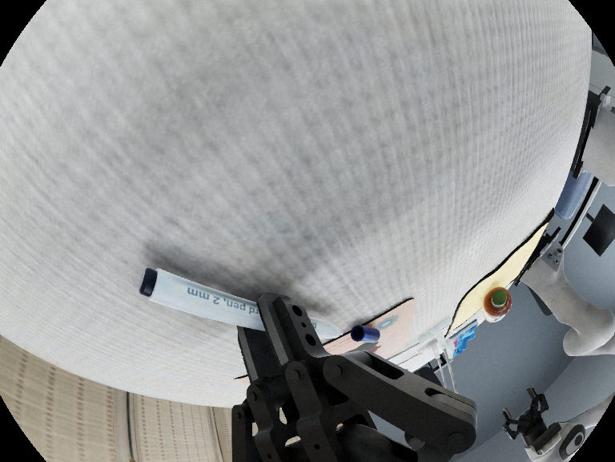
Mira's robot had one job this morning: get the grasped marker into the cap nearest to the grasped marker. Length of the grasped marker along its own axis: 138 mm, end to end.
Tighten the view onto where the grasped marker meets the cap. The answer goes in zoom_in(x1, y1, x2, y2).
zoom_in(290, 280, 390, 380)
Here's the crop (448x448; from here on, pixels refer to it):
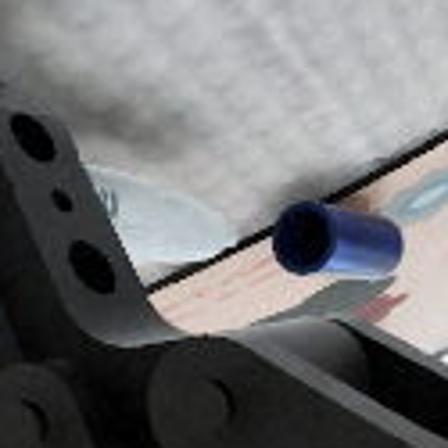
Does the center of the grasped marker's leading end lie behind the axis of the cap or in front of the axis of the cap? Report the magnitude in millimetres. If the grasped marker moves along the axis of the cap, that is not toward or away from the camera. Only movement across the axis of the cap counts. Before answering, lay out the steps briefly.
Leading end at x=231, y=238, cap at x=303, y=237
Gap along the axis ≈ 32.2 mm
Pushed straight in, it lands at x=326, y=251
Its miss has a component of 25.4 px toward the viewer
Scale that way ≈ 4.5 px/mm
Offset = 25.4 / 4.5 = 5.6 mm
Answer: 5.6 mm in front
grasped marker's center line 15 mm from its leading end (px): x=177, y=229
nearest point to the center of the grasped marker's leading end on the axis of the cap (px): x=206, y=222
